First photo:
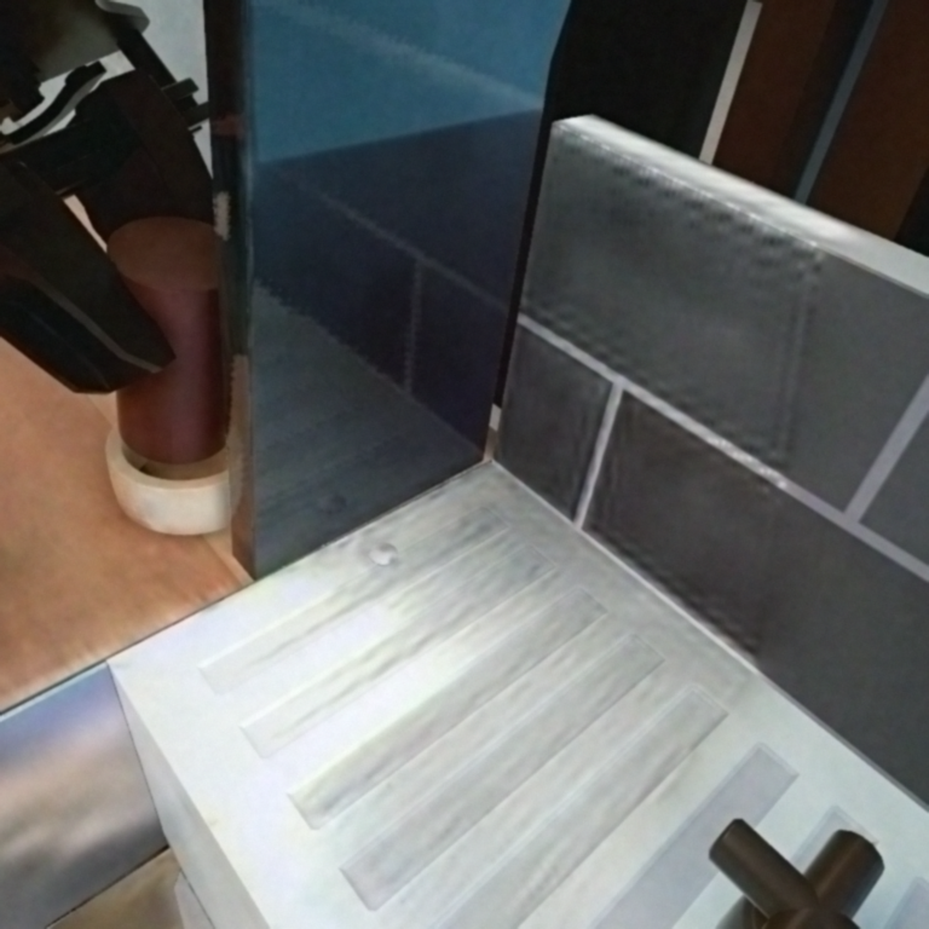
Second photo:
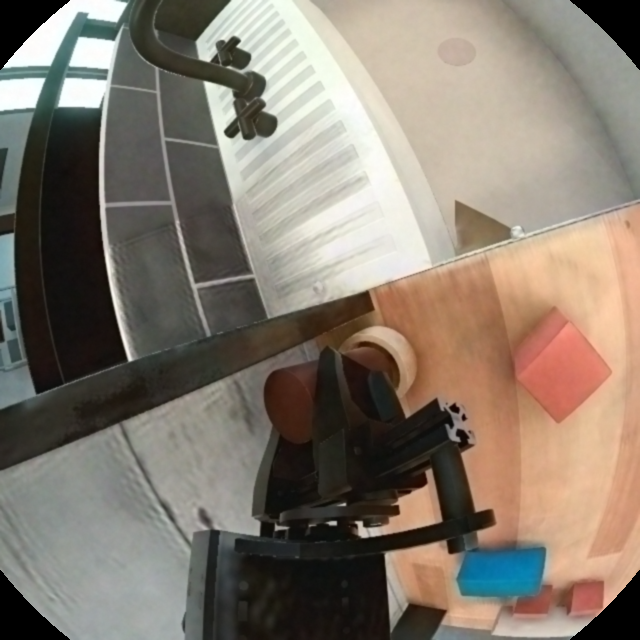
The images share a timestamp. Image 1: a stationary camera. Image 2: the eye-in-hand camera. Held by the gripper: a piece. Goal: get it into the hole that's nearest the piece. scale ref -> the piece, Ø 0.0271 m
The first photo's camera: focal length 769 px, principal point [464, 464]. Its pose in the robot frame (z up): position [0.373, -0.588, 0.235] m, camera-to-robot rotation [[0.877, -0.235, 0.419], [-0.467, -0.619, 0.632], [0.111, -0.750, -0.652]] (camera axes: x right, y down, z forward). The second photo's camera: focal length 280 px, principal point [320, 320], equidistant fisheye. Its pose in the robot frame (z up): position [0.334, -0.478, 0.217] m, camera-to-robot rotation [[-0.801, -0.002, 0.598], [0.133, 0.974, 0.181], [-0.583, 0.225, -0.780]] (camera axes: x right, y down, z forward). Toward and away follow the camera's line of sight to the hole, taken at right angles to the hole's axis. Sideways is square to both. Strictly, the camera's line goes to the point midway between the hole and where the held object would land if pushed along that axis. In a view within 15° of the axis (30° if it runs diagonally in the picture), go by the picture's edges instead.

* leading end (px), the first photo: [176, 425]
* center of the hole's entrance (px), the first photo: [189, 436]
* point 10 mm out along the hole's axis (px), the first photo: [184, 406]
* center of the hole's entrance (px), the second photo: [368, 373]
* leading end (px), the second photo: [368, 375]
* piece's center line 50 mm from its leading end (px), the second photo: [288, 407]
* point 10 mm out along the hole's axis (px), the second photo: [359, 381]
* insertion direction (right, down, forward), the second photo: [0.58, -0.22, 0.78]
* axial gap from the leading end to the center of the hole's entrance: 5.9 mm
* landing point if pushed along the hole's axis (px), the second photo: [373, 370]
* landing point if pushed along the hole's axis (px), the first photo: [180, 443]
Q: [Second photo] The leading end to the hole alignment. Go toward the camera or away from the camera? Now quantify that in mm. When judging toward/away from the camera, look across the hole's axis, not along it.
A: away, 3.3 mm
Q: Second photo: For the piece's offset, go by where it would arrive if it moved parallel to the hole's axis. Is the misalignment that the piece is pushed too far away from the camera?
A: No
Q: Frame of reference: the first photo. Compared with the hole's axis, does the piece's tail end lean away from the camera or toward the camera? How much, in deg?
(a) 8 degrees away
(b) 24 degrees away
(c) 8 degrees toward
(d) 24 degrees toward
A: c
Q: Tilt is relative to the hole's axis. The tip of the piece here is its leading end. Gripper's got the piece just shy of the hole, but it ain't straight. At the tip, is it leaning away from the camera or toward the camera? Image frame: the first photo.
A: Away
